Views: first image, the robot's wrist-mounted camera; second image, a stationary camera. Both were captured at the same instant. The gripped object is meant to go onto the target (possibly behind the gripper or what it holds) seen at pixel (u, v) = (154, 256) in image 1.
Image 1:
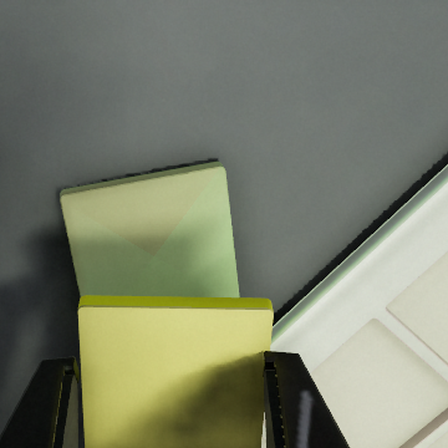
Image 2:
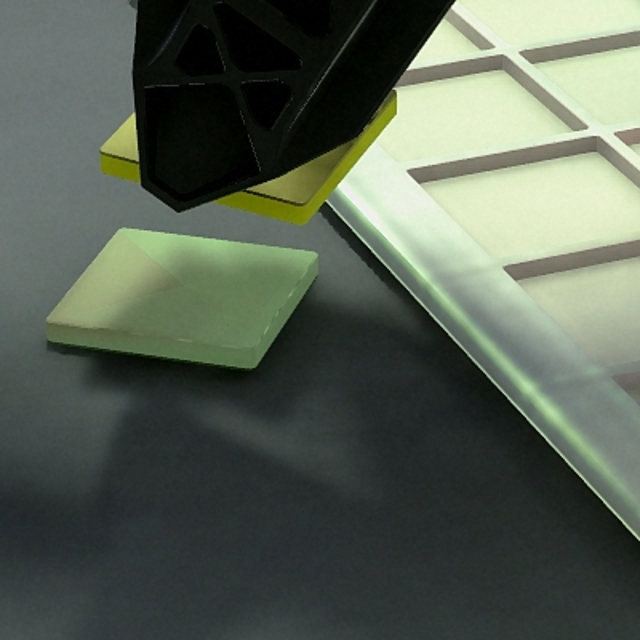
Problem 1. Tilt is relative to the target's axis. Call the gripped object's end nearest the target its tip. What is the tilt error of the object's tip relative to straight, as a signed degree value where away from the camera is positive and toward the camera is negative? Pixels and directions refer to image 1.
-2.3°
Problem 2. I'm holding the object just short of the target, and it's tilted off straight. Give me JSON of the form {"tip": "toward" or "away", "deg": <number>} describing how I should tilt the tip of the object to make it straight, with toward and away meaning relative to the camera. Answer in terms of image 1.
{"tip": "away", "deg": 2.3}
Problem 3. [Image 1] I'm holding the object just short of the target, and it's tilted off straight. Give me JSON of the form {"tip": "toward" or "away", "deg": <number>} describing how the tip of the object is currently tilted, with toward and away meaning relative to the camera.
{"tip": "toward", "deg": 2.3}
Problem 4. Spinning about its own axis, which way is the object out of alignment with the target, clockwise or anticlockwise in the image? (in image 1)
It's out clockwise.
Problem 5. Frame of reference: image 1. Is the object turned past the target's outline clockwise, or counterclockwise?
clockwise
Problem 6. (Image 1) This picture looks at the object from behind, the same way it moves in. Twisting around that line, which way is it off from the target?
Clockwise.
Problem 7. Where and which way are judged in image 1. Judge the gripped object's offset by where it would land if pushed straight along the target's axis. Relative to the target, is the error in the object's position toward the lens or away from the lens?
Away from the lens
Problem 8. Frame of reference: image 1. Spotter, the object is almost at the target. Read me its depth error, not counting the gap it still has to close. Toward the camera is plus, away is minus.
-9.2 mm
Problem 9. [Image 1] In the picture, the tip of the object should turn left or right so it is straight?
left
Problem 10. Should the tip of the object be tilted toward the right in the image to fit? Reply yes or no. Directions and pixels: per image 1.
no
